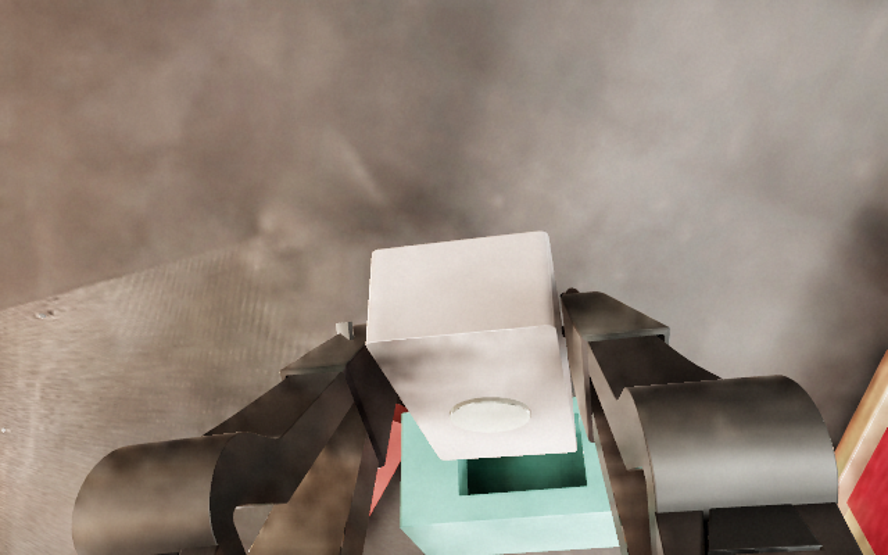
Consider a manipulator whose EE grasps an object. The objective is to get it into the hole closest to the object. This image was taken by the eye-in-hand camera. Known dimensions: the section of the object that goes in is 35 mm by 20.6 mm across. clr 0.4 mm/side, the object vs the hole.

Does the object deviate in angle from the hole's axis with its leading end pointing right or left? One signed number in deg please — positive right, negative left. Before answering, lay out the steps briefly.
Leading end at [506, 418]
50 mm back along its center line: [473, 329]
If it were straight, that would be at [476, 327]
The difference has a component of 3.1 px left
At about 4.85 px/mm, that's 3.1 / 4.85 = 0.6 mm
Its rear end leans asin(0.6 / 50) = 1° that way, so its leading end points right
Answer: 1

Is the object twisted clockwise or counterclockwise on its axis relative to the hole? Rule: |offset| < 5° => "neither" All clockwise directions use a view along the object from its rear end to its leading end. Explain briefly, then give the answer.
Across its leading end, its midline runs from [441, 422] to [573, 413]
Matched to the hole, that would run from [441, 424] to [573, 411]
So it's rolled about 1° clockwise
Answer: neither

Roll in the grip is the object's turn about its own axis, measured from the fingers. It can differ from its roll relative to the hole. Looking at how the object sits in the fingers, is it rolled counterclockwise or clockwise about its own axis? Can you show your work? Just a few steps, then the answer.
Across its leading end, its midline runs from [441, 422] to [573, 413]
Square in the fingers, that would run from [441, 425] to [573, 410]
So it's rolled about 2° clockwise
Answer: clockwise

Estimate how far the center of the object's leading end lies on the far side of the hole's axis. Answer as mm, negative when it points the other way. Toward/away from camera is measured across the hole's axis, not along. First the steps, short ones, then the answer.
Leading end at [506, 418], hole at [519, 453]
Gap along the axis ≈ 22.1 mm
Pushed straight in, it lands at [516, 446]
Its miss has a component of 7.6 px to the far side
Scale that way ≈ 3.39 px/mm
Offset = 7.6 / 3.39 = 2.2 mm
Answer: 2.2

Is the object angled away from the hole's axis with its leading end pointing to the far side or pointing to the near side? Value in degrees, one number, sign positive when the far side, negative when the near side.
0
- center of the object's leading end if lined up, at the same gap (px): [510, 425]
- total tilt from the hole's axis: 1°
